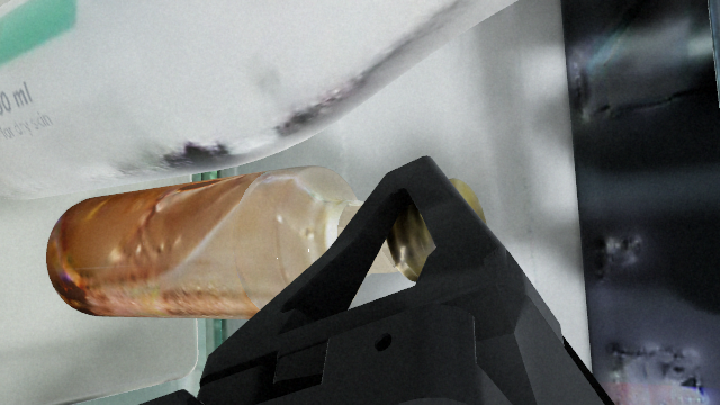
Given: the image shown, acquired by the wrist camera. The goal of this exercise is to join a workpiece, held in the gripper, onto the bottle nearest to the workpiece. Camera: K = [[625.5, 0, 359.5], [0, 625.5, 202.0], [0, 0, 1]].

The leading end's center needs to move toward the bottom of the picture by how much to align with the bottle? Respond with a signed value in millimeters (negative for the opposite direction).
-0.1
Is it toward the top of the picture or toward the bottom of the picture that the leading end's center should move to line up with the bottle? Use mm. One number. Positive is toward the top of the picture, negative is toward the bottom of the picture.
0.1
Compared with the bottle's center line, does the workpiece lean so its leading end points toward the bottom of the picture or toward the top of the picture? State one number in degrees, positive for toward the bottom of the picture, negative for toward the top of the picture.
7
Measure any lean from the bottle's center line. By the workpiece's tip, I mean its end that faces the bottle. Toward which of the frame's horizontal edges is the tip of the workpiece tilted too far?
Toward the bottom edge
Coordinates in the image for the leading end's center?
(410, 235)
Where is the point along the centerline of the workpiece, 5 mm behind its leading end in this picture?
(425, 232)
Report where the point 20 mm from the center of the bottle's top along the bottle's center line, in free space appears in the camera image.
(462, 231)
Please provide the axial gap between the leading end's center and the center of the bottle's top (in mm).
3.9
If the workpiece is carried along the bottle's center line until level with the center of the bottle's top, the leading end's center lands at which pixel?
(398, 236)
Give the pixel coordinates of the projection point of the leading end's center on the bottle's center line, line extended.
(409, 235)
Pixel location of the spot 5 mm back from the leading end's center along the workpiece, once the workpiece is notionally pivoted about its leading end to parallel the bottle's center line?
(426, 234)
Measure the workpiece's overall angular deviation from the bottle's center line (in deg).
7
